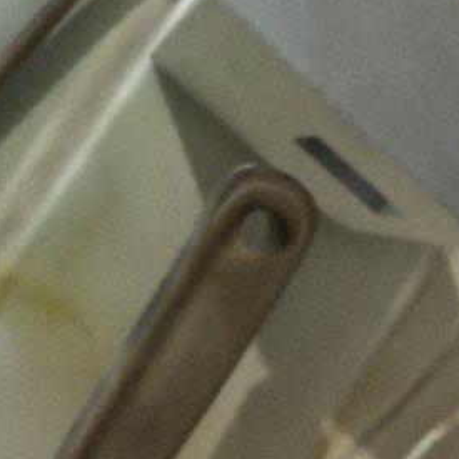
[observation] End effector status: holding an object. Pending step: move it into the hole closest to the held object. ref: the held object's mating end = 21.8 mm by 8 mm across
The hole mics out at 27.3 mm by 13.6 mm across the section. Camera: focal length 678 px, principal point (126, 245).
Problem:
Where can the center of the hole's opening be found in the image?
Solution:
(348, 177)
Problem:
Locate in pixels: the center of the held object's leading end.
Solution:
(287, 177)
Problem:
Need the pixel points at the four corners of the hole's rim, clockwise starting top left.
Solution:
(291, 139), (316, 135), (407, 217), (376, 214)
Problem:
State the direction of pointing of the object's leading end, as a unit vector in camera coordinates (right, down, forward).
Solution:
[0.54, -0.84, -0.01]
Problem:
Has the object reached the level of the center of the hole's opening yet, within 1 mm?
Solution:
No
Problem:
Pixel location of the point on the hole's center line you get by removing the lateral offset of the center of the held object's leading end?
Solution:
(317, 215)
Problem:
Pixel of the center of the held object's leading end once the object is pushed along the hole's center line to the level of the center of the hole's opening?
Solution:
(321, 135)
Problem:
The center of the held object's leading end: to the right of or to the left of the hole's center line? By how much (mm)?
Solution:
Left, 10.0 mm
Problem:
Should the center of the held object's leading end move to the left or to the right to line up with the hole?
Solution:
Right
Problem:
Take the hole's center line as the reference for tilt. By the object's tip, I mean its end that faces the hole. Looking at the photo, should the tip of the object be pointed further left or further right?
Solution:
It should be pointed further right.
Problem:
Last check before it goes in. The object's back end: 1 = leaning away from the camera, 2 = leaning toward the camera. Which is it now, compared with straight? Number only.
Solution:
1
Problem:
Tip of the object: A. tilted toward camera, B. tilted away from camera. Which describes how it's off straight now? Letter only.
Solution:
A
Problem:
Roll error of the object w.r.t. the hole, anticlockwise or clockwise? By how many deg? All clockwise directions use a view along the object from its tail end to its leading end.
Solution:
Clockwise, 0.5°
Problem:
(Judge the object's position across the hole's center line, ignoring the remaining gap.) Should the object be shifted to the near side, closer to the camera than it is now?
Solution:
No
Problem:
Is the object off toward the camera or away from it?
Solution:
toward
